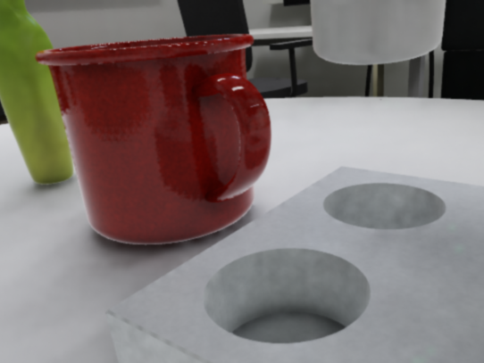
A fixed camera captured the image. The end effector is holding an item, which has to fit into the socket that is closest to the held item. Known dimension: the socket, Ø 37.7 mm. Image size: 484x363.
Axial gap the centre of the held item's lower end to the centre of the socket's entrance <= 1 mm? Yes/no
no
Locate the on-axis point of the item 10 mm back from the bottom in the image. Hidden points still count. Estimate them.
[375, 13]
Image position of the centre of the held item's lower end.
[375, 49]
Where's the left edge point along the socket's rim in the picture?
[323, 201]
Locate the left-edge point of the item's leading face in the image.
[315, 53]
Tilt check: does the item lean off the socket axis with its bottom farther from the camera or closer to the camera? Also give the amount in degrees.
9 deg farther
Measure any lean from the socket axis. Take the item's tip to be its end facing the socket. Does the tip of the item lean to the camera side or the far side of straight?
It leans to the far side, by 9°.
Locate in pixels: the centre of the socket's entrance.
[382, 203]
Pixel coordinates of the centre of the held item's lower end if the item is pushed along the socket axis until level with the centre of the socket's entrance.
[371, 191]
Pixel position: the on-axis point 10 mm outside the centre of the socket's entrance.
[383, 173]
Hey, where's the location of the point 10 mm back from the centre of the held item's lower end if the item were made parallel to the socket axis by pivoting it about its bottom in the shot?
[376, 13]
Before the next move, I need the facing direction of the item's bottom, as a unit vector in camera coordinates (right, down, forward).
[0.12, 0.83, 0.54]
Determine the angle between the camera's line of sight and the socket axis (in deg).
67
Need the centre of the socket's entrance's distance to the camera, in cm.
14.6 cm
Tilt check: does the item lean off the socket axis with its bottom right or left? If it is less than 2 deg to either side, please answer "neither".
neither
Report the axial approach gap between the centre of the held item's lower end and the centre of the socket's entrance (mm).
46
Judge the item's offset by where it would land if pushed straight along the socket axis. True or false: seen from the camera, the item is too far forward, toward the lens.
False
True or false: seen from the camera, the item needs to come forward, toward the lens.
True
